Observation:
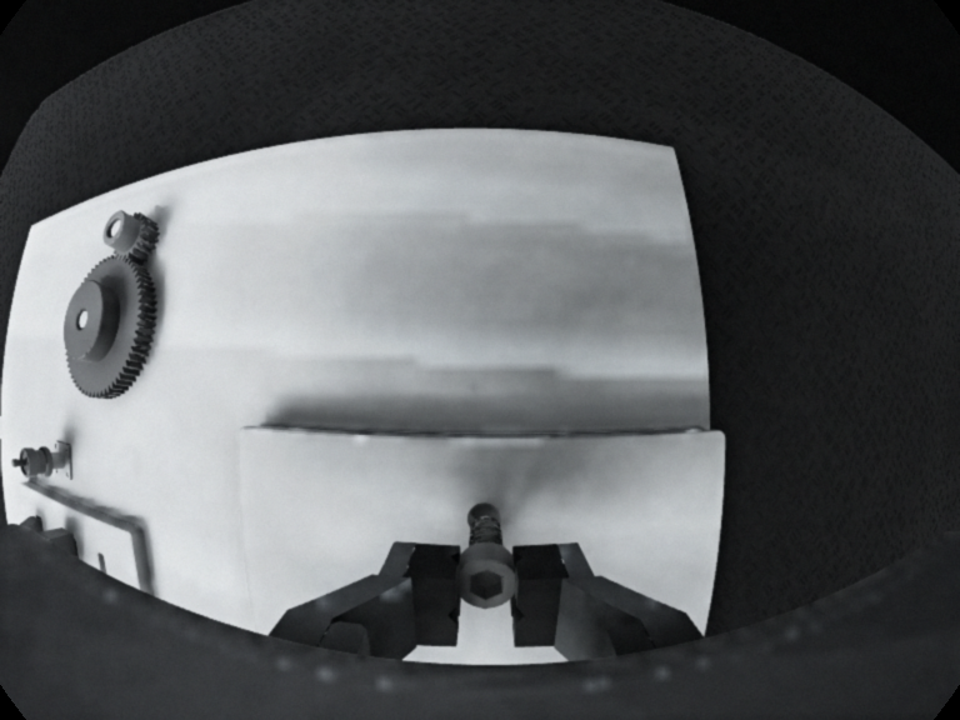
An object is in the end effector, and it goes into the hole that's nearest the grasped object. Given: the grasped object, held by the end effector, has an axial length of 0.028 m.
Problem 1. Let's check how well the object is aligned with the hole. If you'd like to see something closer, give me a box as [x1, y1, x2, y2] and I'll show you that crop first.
[400, 460, 530, 590]
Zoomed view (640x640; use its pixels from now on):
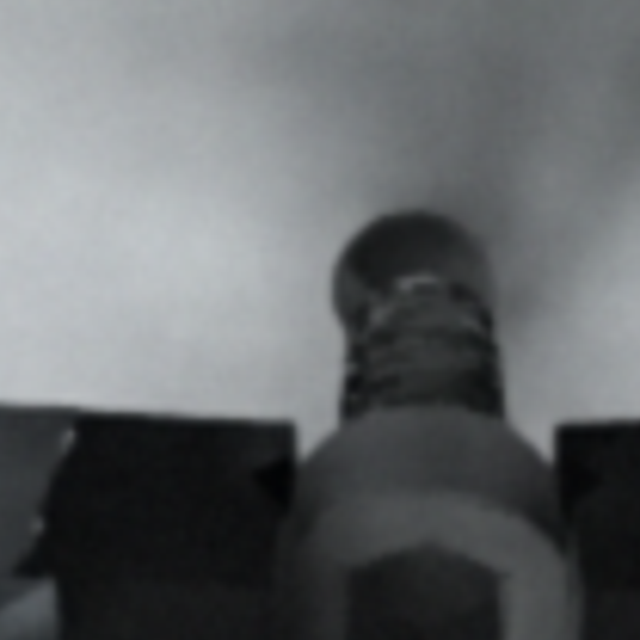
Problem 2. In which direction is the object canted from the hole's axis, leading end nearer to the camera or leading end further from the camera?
Nearer
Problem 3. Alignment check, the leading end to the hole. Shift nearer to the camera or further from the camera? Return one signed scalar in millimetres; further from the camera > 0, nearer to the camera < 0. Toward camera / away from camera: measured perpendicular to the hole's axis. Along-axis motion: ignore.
-2
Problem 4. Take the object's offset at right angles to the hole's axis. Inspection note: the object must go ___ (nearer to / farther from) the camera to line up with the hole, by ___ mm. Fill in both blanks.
Nearer to, 2 mm
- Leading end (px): (422, 339)
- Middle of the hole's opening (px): (414, 289)
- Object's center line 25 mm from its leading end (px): (424, 576)
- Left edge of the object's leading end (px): (345, 343)
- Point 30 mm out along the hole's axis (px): (425, 472)
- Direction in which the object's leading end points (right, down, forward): [0.01, -0.02, 1.00]
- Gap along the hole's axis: 2 mm
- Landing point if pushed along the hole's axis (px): (421, 327)
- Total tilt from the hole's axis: 9 degrees
